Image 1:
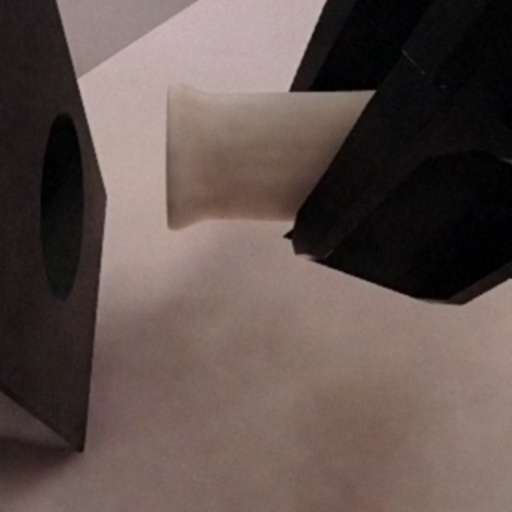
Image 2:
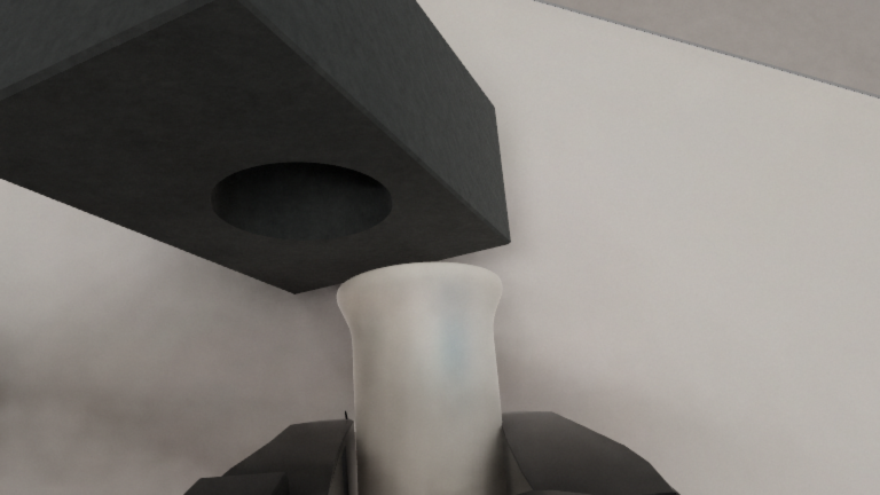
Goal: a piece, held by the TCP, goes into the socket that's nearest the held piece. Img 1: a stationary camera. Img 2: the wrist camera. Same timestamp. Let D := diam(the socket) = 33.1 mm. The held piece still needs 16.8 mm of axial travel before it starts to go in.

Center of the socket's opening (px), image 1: (65, 205)
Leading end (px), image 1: (168, 156)
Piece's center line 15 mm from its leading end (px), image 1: (248, 156)
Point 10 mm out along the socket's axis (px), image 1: (122, 206)
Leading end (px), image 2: (419, 287)
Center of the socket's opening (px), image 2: (303, 206)
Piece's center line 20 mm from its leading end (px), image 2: (427, 400)
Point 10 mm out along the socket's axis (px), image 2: (303, 256)
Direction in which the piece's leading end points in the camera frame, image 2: [-0.08, -0.93, 0.35]
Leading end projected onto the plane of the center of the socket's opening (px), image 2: (414, 203)
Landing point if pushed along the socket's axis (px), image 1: (85, 156)

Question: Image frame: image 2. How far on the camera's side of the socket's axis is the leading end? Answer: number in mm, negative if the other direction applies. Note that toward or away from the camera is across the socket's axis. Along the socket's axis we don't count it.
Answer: 0.0

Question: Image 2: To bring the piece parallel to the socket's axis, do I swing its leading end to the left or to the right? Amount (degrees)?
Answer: 1° right

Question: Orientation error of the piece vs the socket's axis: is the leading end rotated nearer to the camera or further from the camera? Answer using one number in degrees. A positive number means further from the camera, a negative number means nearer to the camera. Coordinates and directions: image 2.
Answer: -1

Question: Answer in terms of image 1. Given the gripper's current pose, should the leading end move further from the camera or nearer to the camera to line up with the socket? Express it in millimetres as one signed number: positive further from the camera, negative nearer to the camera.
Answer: -18.4
